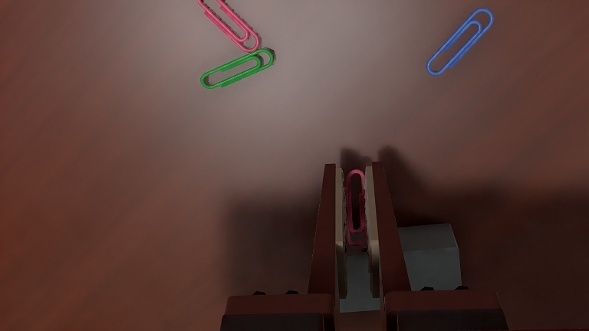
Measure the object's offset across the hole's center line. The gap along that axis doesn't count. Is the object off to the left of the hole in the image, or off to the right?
It's off to the left.
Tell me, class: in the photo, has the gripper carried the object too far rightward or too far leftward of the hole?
It has carried it too far leftward.
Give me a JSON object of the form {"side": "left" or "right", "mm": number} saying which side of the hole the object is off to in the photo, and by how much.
{"side": "left", "mm": 6.3}
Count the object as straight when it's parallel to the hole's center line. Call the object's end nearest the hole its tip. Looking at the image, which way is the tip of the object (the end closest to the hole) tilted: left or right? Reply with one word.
left
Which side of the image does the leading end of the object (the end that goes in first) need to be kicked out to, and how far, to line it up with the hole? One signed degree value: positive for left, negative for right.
-4°
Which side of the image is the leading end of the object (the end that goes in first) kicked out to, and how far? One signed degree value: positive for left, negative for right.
4°
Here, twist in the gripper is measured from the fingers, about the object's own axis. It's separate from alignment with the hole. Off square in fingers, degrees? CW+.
-17°
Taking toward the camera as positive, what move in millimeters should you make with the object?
2.0 mm
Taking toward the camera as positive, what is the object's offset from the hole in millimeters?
-2.0 mm
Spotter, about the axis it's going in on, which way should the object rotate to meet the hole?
Clockwise
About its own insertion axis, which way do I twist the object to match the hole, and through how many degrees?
Clockwise, through 19 degrees.
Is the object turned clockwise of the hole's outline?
No.
